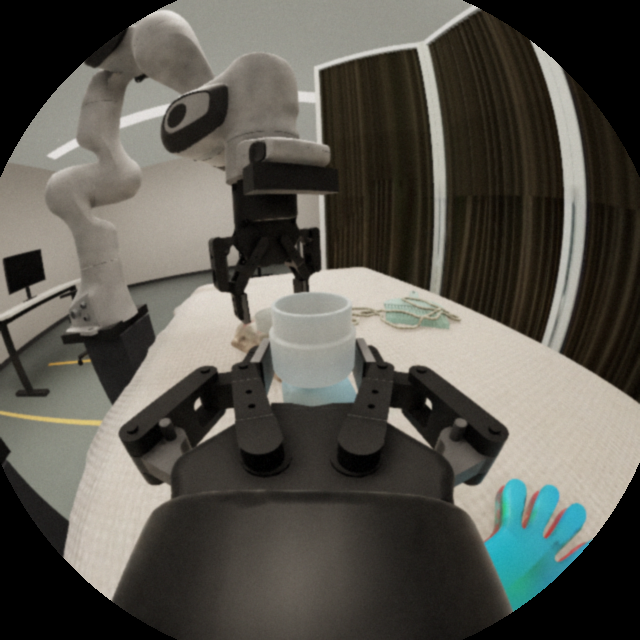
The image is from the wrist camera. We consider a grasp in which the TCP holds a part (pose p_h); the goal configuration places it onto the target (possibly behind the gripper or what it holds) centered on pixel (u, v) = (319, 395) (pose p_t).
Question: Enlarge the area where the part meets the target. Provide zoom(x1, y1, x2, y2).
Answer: zoom(190, 260, 410, 480)
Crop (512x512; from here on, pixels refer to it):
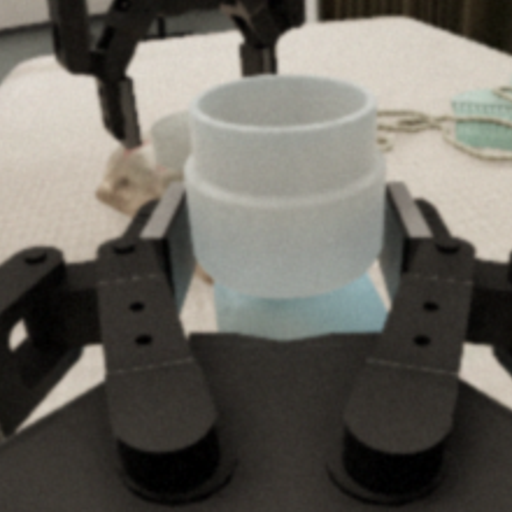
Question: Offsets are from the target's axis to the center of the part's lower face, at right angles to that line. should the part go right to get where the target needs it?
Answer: yes
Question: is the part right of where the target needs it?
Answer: no
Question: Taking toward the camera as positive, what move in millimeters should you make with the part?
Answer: -3.2 mm
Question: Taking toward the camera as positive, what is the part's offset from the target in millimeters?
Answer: 3.2 mm
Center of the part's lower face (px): (288, 244)
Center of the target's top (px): (301, 315)
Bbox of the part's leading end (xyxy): [195, 201, 381, 300]
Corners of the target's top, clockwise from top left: (213, 279), (361, 258), (409, 353), (223, 384)
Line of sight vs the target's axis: 50 degrees
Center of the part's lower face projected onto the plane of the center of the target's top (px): (293, 322)
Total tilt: 1 degree
